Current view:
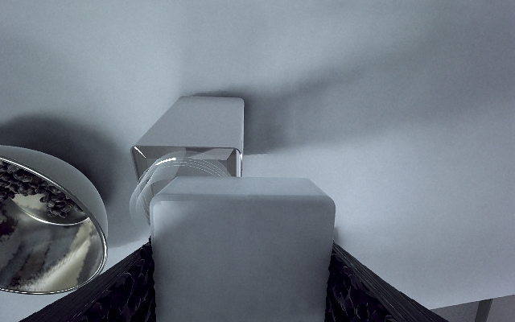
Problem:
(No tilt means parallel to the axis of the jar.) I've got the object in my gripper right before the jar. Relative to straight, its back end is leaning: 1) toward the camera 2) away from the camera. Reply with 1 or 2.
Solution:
1
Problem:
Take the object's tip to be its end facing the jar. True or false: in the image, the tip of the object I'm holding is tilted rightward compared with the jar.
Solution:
True
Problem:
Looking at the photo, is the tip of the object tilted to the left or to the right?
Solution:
To the right.
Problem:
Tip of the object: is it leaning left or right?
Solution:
Right.
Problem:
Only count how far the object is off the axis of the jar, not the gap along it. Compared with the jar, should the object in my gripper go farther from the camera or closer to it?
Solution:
It should go farther from the camera.
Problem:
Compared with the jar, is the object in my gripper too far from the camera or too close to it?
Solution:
It's too close to the camera.
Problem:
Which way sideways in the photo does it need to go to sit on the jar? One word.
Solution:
left
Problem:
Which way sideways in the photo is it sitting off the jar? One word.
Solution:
right
